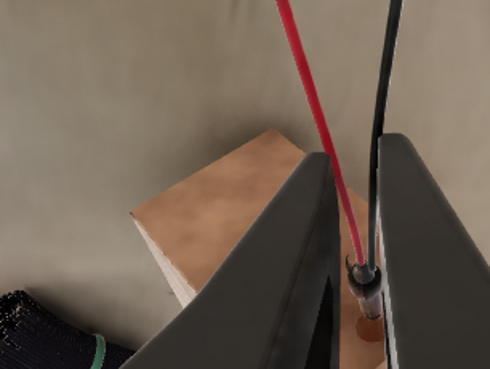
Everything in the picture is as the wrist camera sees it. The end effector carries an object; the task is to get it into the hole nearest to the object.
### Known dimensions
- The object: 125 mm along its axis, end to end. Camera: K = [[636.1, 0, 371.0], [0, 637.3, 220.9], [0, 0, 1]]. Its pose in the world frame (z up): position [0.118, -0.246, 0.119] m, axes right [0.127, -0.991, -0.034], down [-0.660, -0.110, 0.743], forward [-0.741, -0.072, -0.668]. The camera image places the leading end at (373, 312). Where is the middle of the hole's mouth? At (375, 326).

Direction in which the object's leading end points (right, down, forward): [0.09, 0.53, 0.84]
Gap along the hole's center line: 2.8 mm
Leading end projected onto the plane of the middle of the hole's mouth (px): (375, 321)
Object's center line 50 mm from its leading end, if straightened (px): (331, 73)
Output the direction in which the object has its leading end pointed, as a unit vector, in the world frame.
[-0.96, -0.21, -0.17]
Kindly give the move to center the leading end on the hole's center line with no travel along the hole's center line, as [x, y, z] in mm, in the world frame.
[0.0, -0.1, 0.9]
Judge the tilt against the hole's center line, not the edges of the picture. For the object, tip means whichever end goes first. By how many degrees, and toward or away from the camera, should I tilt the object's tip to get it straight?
9.9 degrees, toward the camera.
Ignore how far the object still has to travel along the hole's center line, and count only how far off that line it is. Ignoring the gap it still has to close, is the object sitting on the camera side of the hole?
No
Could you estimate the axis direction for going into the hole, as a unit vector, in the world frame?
[-0.97, -0.23, 0.00]
